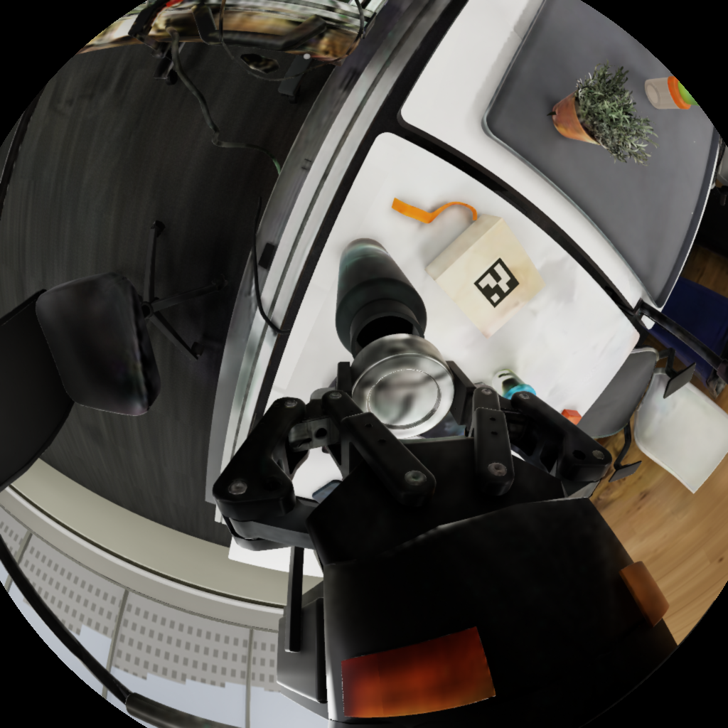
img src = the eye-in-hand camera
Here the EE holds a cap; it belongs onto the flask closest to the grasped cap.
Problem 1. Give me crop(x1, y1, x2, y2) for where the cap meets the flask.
crop(310, 260, 500, 450)
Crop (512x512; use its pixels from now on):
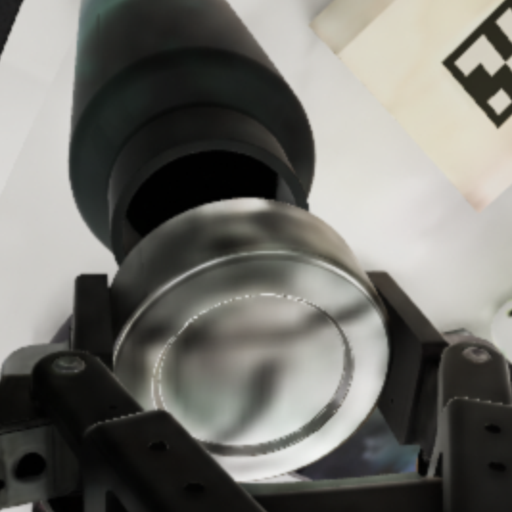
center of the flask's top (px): [211, 233]
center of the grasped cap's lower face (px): [236, 318]
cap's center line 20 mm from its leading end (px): [253, 375]
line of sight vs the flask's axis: 30 deg
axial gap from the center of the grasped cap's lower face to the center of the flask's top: 29 mm
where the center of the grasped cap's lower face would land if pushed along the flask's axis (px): [218, 250]
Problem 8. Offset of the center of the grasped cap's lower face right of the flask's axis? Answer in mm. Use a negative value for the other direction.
0
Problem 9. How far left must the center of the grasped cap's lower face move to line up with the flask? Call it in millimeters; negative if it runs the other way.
0
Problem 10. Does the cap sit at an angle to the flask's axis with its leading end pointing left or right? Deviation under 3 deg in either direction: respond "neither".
neither
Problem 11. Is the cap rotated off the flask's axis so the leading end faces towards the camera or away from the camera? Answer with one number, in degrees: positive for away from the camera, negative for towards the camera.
1
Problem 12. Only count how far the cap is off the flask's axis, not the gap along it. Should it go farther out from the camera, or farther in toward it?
Farther in toward the camera, 5 mm.
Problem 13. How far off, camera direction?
5 mm too far from the camera.
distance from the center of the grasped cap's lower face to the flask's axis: 5 mm
